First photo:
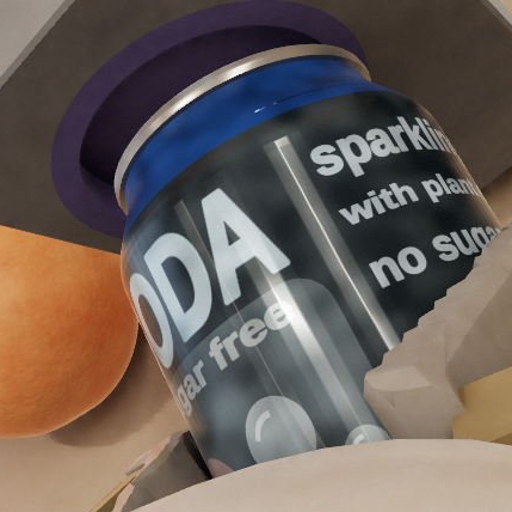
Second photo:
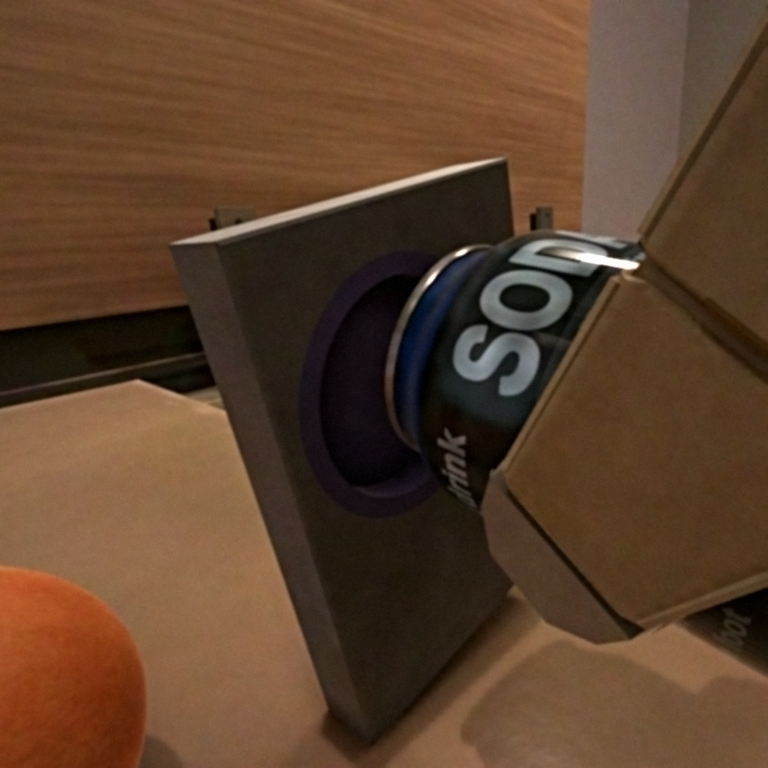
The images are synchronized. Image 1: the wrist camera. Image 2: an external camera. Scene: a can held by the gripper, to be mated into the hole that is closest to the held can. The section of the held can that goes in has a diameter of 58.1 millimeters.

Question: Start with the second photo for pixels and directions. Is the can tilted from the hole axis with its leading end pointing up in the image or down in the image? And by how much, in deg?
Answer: Up, 9°
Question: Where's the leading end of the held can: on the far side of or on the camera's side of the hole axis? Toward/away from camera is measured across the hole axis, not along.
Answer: Far side
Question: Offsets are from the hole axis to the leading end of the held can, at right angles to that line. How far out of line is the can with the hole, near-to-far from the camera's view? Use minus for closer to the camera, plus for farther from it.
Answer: +4 mm
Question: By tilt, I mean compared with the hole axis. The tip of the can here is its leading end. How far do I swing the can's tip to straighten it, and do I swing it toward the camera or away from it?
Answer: 2°, away from the camera
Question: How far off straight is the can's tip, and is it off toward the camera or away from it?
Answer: 2°, toward the camera
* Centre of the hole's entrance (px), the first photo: (218, 137)
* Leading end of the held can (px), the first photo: (243, 139)
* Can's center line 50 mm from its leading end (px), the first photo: (363, 362)
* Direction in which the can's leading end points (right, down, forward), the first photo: [-0.44, -0.85, 0.30]
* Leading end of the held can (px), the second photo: (459, 352)
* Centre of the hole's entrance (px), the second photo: (408, 387)
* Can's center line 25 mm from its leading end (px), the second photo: (545, 382)
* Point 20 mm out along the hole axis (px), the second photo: (468, 400)
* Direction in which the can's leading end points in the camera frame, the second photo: [-0.69, -0.31, 0.66]
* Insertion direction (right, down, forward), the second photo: [-0.70, -0.15, 0.70]
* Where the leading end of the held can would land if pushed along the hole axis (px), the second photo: (425, 348)
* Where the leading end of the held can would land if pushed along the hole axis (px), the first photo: (222, 97)
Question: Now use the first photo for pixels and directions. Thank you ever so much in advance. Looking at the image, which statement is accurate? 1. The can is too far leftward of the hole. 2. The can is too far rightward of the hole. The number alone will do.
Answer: 2
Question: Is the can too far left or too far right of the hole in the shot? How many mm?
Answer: Right, 5 mm
